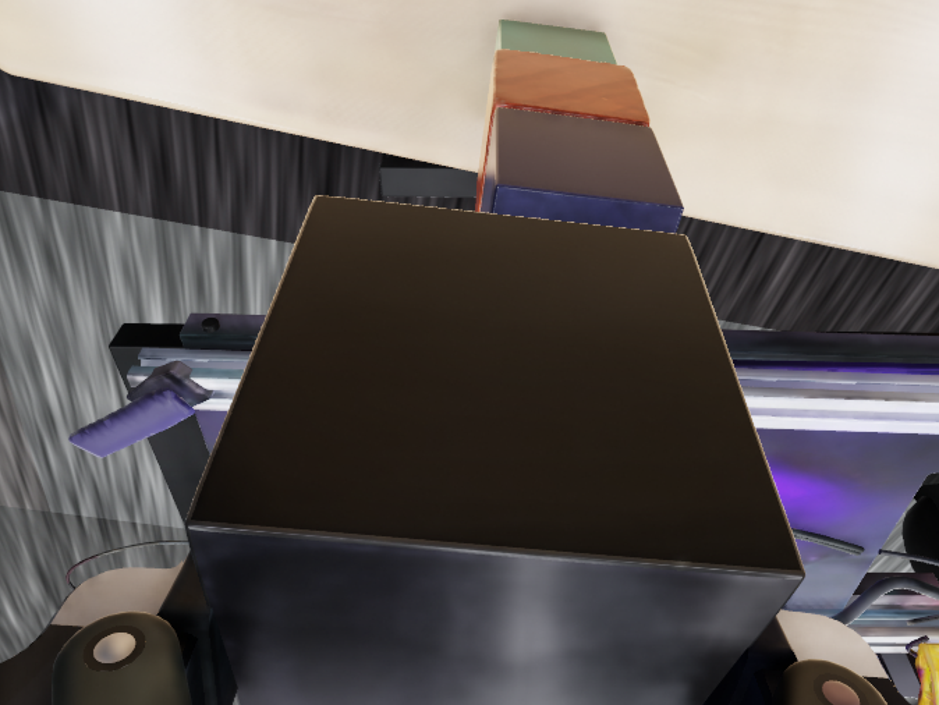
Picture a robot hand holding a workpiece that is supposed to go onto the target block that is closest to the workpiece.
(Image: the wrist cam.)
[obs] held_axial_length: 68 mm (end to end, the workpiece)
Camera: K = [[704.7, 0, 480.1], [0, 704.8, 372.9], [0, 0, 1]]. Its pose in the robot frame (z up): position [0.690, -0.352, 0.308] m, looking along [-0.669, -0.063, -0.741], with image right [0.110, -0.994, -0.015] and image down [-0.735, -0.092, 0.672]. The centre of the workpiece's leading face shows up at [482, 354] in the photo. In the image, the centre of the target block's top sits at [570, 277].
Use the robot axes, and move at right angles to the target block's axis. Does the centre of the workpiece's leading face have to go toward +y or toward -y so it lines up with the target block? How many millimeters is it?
25.2 mm -y

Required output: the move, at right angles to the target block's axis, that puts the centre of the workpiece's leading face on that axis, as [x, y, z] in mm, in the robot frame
[-14.3, -25.2, 0.0]

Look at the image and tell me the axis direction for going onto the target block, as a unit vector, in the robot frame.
[0.00, 0.00, -1.00]

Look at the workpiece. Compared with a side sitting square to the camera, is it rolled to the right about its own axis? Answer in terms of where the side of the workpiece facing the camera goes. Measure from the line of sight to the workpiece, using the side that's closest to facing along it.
Yes

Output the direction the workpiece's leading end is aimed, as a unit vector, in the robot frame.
[0.01, 0.00, -1.00]

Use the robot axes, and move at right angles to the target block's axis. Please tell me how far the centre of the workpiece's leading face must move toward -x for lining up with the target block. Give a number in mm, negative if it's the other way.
14.3

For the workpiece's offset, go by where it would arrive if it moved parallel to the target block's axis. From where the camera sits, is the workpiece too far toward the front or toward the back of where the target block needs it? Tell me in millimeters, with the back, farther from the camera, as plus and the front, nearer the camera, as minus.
-19.3 mm

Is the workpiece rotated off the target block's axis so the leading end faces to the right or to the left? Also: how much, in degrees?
0°

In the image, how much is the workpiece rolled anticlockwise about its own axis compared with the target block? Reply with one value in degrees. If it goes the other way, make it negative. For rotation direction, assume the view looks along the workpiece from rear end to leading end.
0

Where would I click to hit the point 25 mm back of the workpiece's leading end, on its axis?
[481, 446]

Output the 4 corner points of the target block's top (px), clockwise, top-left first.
[490, 187], [685, 208], [636, 352], [471, 337]

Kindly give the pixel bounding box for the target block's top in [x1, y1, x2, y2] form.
[471, 187, 685, 352]

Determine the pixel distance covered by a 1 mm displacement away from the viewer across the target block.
3.0

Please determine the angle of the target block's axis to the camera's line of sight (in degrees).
35

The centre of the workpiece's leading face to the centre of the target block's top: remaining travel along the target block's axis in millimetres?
52.6 mm

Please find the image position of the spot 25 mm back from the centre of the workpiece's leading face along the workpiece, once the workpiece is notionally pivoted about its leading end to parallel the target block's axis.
[481, 445]

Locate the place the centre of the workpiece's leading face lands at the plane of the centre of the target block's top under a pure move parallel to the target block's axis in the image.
[485, 222]
